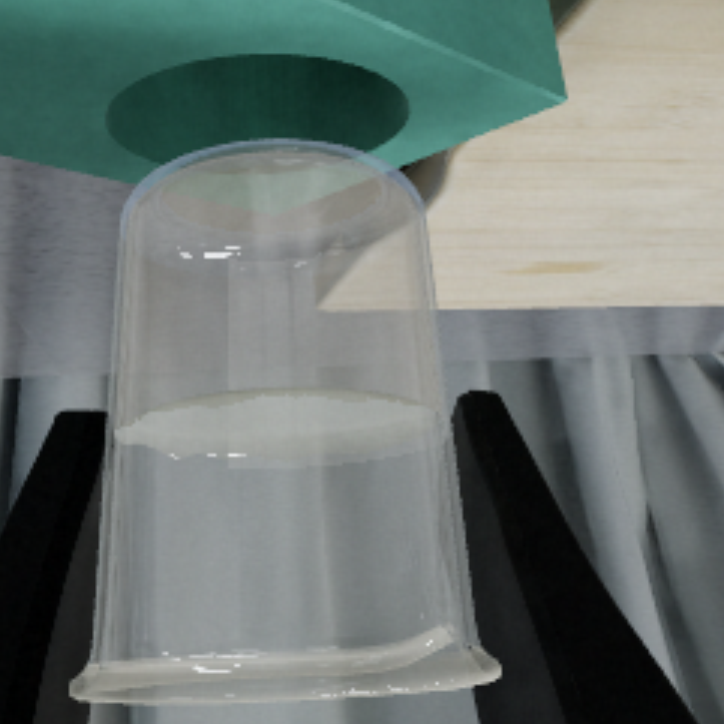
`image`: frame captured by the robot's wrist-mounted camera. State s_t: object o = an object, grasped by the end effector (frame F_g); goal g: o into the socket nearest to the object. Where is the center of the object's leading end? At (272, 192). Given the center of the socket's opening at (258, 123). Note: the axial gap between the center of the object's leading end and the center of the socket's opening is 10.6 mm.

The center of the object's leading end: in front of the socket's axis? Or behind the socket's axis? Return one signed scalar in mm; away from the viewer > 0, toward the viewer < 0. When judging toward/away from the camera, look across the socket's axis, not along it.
1.6
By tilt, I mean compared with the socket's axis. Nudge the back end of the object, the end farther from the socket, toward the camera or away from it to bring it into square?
Away from it
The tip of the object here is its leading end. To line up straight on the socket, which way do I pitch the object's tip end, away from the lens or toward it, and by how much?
Toward the lens, 5°
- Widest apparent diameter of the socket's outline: 305 px
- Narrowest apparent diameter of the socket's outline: 120 px
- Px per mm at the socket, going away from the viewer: 2.6
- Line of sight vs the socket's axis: 67°
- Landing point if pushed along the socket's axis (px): (269, 126)
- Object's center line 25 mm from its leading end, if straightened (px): (279, 369)
